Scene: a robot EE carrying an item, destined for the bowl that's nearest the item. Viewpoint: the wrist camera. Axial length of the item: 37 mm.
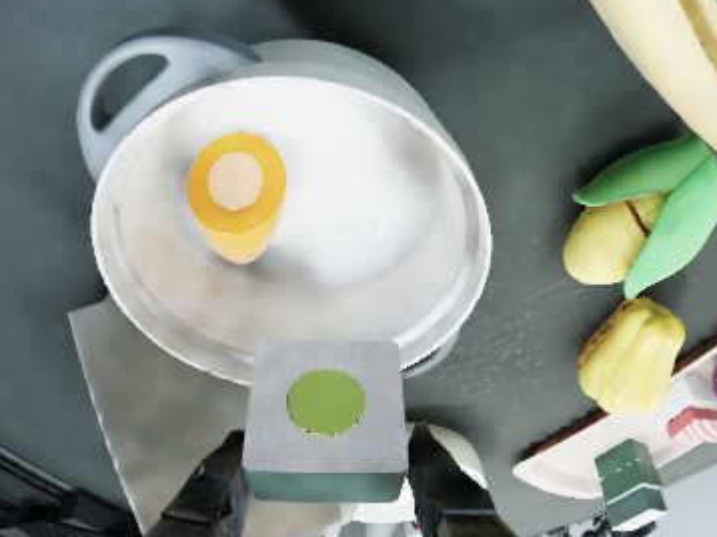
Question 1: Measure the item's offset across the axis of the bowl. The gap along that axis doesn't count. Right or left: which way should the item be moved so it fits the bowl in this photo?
left

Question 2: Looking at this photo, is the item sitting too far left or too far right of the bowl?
It's sitting too far right.

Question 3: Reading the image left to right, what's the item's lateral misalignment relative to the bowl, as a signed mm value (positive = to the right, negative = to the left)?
+13.1 mm

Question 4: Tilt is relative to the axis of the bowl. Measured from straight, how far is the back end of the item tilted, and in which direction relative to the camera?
2°, away from the camera

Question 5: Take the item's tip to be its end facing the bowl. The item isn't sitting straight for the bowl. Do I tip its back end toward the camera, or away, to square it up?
Toward

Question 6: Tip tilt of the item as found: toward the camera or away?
As found, the tip is tilted 2° toward the camera.

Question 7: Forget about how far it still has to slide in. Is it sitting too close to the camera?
No
